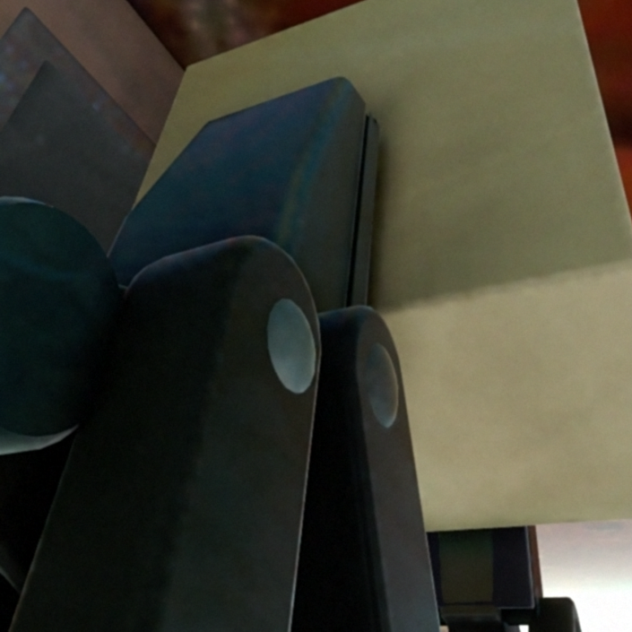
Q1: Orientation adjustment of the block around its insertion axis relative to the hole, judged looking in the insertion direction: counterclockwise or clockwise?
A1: clockwise
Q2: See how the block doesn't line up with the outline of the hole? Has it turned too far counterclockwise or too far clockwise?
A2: counterclockwise
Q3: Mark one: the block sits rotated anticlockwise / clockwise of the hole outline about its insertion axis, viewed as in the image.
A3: anticlockwise
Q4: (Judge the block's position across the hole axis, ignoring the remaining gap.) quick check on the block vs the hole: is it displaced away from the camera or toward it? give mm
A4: away from the camera, 13.5 mm
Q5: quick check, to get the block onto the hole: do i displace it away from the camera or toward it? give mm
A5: toward the camera, 13.5 mm
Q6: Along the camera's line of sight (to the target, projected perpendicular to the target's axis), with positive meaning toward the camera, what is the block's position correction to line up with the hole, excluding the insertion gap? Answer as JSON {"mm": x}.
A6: {"mm": 13.5}
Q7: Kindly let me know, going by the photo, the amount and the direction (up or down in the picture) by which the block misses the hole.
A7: Down, 6.8 mm
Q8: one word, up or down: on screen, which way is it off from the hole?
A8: down
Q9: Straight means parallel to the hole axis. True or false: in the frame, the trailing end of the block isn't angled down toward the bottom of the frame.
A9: False
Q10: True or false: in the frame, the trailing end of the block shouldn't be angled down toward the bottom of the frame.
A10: True
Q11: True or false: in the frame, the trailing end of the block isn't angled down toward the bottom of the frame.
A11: False
